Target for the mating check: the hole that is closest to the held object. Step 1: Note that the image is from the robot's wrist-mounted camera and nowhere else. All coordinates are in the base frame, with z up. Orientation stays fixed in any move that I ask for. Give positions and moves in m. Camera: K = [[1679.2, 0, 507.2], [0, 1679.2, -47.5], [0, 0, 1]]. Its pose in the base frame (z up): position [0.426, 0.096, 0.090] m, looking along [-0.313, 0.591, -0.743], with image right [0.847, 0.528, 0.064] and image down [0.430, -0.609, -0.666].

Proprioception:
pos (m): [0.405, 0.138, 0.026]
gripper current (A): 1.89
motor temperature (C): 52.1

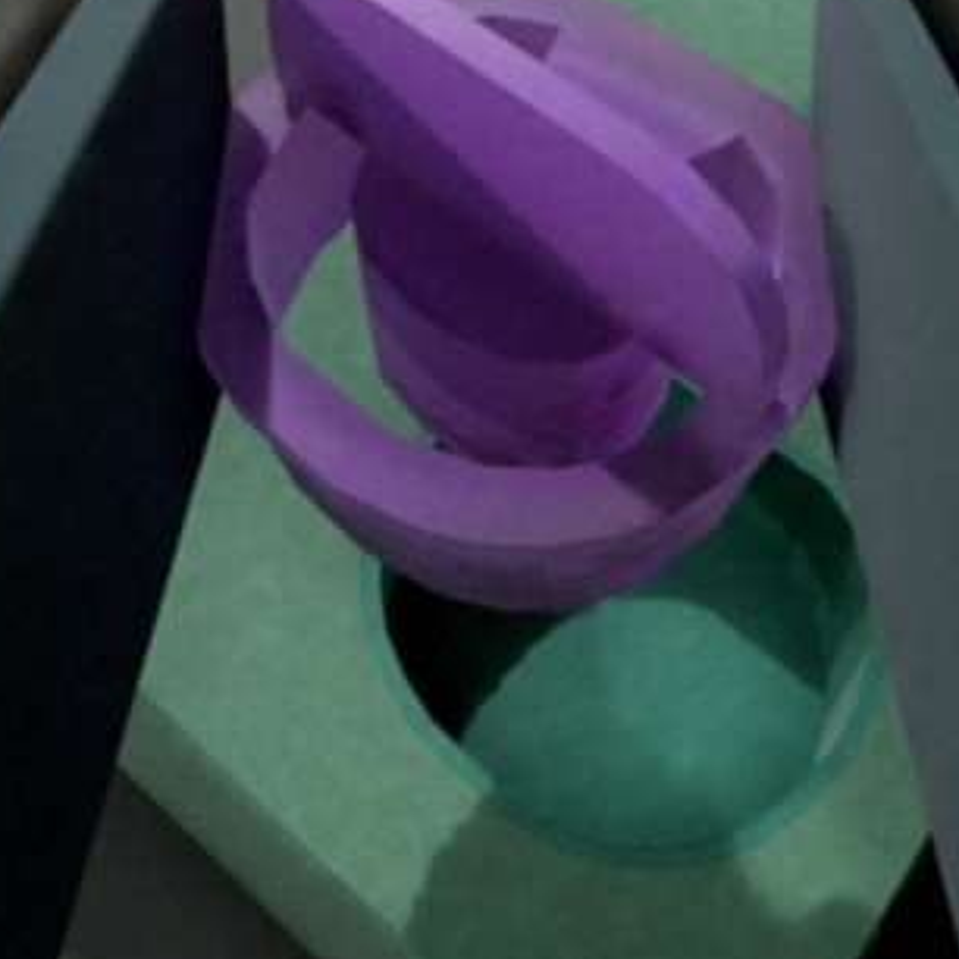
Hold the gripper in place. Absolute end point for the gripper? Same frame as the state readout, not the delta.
[0.405, 0.138, 0.026]
